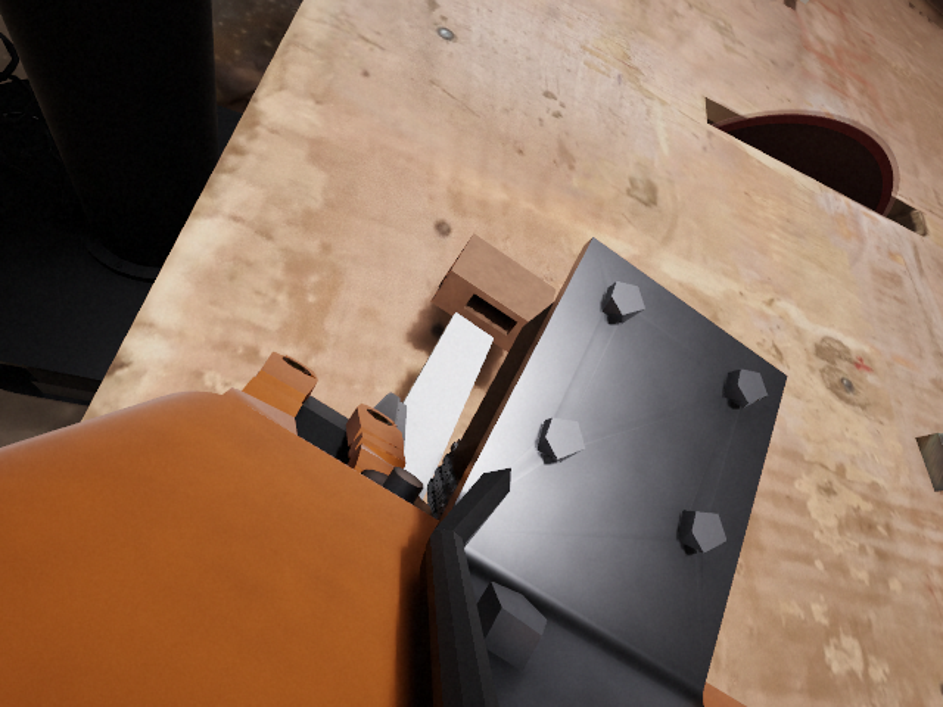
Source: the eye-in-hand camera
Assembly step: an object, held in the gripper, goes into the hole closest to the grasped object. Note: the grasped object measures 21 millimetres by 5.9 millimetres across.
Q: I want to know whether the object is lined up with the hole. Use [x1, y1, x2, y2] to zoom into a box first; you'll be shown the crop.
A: [370, 220, 590, 440]
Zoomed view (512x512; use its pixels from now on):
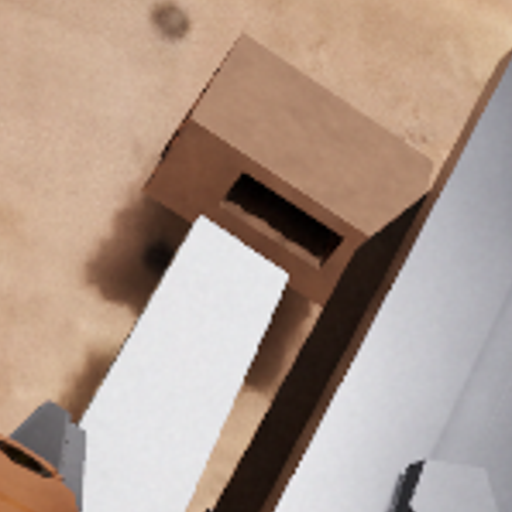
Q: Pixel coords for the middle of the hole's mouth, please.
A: (281, 221)
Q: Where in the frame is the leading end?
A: (237, 254)
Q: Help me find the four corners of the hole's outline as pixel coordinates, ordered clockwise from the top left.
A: (243, 171), (345, 238), (318, 269), (218, 204)
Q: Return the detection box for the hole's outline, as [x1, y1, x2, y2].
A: [218, 171, 345, 269]
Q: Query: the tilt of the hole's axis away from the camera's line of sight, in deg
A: 33
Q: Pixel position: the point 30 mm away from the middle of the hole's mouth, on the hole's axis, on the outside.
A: (248, 301)
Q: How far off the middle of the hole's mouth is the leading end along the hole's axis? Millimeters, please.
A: 15.5 mm
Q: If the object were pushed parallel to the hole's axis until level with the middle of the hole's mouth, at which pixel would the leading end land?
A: (255, 215)
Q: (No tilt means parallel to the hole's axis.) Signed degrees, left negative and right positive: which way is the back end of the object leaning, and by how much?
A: -2°
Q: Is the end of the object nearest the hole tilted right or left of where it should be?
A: right
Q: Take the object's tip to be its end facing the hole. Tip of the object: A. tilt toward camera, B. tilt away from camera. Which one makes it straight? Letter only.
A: B
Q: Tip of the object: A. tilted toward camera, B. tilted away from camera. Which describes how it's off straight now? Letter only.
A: A
